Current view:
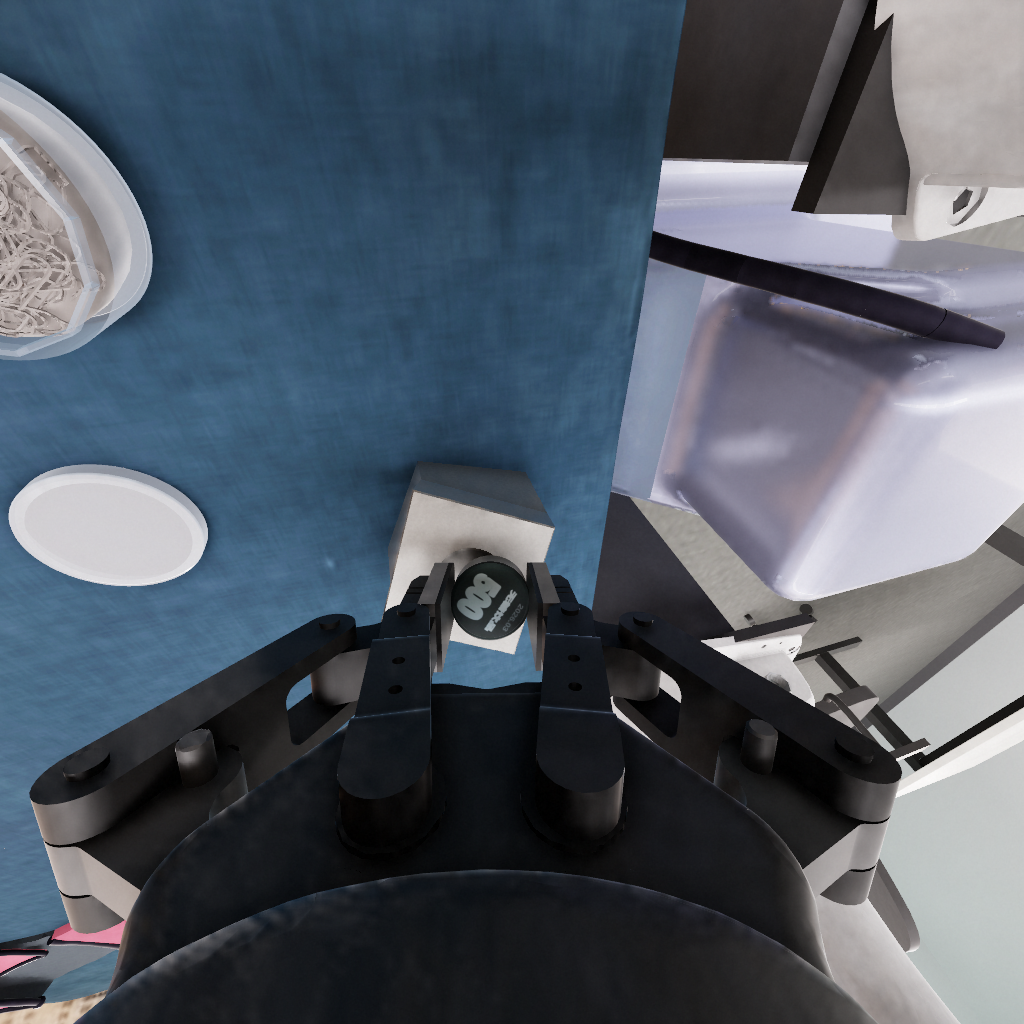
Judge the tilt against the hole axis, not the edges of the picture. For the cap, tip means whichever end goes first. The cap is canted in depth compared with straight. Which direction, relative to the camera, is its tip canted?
Away from the camera
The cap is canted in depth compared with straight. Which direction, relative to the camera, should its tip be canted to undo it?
Toward the camera
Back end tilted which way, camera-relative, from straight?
Toward the camera.
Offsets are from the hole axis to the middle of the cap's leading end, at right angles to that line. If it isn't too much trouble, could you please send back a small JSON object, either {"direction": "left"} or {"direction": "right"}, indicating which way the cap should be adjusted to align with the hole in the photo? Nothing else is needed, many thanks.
{"direction": "left"}
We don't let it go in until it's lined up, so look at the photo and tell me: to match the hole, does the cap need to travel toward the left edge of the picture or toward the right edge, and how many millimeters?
Toward the left edge, 7.8 mm
